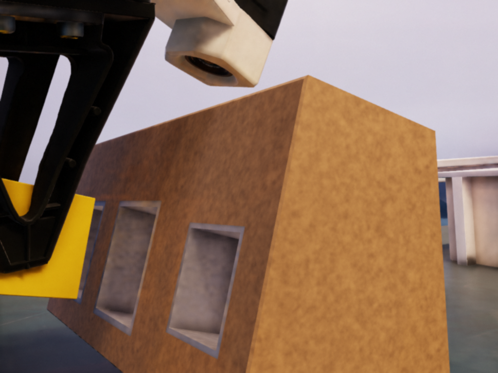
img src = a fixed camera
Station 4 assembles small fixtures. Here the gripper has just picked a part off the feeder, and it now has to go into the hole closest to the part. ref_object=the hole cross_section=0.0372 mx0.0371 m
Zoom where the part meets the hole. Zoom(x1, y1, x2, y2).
zoom(0, 103, 270, 373)
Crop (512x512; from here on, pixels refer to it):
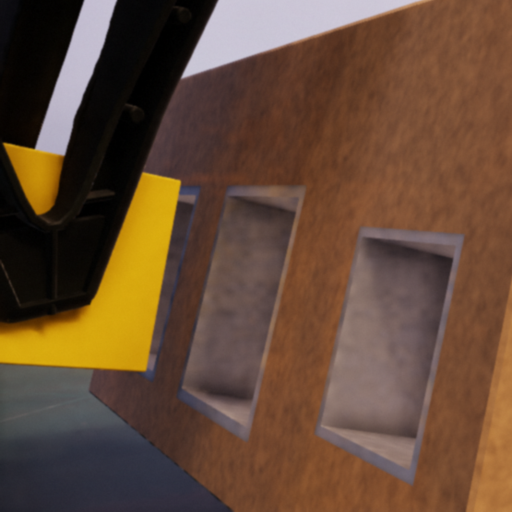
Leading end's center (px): (115, 267)
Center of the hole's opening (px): (236, 299)
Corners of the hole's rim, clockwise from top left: (228, 195), (299, 197), (246, 427), (181, 388)
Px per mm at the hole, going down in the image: 5.8
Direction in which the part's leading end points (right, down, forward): [0.66, 0.20, 0.72]
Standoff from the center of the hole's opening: 19.1 mm
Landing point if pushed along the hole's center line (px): (219, 288)
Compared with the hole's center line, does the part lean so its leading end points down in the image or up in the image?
Up
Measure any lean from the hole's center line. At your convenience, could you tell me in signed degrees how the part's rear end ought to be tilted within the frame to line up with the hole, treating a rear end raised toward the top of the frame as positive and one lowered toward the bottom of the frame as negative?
+3°
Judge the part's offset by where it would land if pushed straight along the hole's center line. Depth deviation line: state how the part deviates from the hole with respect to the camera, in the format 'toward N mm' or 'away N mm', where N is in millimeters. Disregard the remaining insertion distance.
away 10.5 mm
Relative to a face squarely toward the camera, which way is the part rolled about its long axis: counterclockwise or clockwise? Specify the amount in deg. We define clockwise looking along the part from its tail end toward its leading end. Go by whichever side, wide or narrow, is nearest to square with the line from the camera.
Clockwise, 1 degree
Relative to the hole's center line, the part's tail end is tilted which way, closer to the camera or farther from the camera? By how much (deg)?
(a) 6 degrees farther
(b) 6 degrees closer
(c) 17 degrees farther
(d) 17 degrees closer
d
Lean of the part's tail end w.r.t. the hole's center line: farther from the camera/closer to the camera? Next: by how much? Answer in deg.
Closer, 17 degrees
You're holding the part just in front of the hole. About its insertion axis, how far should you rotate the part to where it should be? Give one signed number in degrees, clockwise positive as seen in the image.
+2°
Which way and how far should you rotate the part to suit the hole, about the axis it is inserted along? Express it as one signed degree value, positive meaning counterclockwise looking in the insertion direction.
-2°
